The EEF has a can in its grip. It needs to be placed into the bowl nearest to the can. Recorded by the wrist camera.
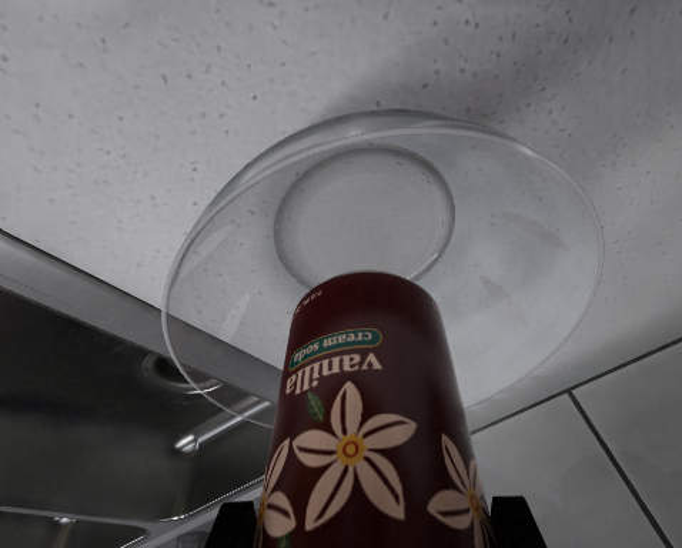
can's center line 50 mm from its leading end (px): [370, 437]
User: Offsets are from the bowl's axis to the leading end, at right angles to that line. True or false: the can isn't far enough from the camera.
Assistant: True
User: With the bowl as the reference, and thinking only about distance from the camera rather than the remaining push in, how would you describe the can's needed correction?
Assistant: Further from the camera
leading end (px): [366, 311]
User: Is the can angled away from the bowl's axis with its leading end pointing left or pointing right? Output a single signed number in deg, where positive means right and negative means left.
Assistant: 7.7
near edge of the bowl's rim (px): [352, 141]
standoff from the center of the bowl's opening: 7 mm
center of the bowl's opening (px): [394, 339]
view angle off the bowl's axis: 53.7 degrees
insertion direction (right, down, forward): [-0.15, -0.66, 0.74]
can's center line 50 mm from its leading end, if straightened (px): [392, 434]
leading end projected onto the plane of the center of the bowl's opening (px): [364, 299]
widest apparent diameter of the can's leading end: 117 px
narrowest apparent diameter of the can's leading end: 79 px
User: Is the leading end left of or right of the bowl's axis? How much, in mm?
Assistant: left, 9 mm
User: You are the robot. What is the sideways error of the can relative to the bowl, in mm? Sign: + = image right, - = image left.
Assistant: -9 mm
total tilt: 7.8 degrees
